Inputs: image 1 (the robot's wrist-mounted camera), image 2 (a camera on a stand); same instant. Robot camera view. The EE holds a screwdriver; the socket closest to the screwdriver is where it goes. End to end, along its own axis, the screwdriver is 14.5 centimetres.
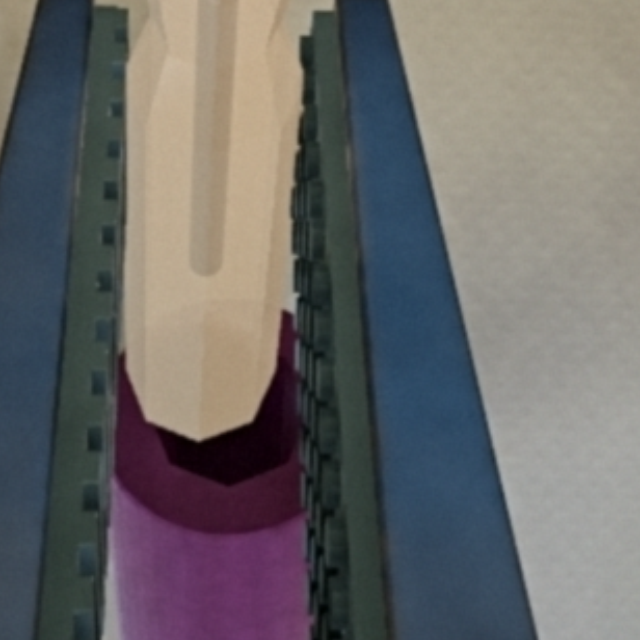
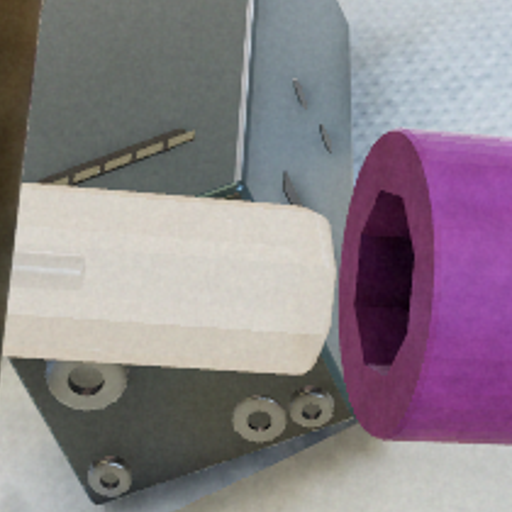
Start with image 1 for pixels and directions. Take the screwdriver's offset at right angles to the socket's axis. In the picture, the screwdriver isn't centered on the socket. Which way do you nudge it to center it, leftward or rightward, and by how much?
Rightward, 3.2 mm
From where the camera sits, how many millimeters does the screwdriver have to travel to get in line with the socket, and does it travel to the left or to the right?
3.2 mm, to the right
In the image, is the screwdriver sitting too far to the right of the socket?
No
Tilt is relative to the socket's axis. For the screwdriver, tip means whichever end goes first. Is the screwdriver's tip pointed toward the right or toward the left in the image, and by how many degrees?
Toward the left, 2°
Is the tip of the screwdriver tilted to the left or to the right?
The tip is tilted to the left.
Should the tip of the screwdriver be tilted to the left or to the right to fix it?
The tip should be tilted to the right.
